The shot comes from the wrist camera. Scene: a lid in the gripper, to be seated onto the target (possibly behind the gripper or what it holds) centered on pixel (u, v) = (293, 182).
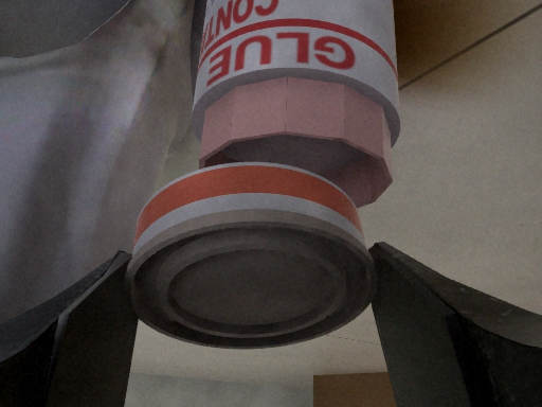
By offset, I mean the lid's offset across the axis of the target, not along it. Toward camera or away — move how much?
2.7 mm toward the camera.
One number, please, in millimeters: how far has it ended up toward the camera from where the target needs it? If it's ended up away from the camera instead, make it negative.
-2.7 mm
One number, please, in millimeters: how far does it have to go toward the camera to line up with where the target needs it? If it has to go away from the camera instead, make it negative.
+2.7 mm
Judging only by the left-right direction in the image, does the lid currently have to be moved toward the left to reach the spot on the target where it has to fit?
No
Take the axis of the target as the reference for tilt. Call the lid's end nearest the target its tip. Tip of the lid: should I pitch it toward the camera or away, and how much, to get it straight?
Toward, 17°
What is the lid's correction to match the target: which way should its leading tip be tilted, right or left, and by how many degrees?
Right, 6 degrees
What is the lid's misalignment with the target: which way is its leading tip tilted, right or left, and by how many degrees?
Left, 6 degrees
